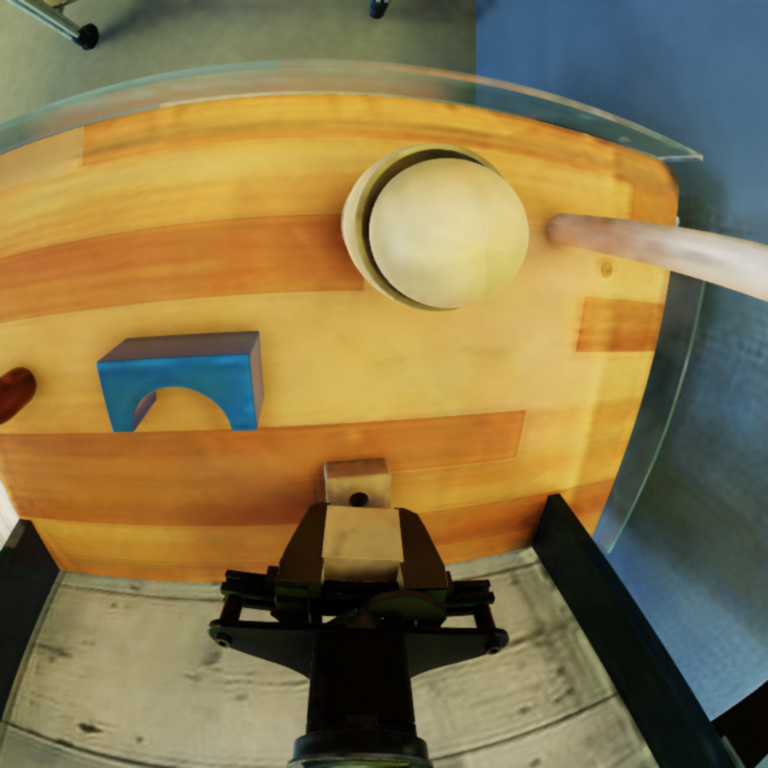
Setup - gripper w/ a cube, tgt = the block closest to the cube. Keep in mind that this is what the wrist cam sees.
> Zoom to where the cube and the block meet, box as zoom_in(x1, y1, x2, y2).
zoom_in(270, 450, 420, 600)
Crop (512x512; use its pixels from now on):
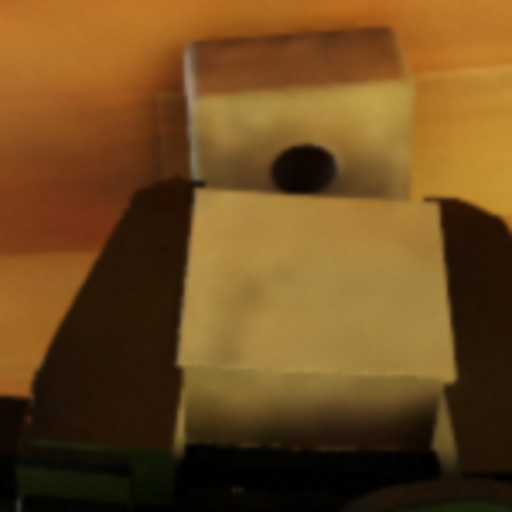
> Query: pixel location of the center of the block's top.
[305, 175]
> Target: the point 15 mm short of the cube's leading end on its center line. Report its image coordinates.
[309, 364]
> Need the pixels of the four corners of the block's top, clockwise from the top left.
[187, 99], [417, 80], [411, 241], [201, 261]
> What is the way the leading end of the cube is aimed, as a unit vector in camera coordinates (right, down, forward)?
[-0.04, -0.41, 0.91]
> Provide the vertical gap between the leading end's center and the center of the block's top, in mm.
17.1
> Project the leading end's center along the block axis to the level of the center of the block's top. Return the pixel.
[293, 190]
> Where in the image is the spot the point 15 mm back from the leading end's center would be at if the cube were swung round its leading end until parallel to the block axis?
[326, 362]
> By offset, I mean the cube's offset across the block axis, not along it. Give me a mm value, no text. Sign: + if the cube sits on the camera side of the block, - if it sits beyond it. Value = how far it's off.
-2.4
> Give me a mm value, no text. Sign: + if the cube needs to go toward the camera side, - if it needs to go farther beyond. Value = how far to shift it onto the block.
2.4
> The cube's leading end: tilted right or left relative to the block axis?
right
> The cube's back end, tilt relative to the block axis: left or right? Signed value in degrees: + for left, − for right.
+7.9
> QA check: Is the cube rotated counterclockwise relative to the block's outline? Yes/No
No
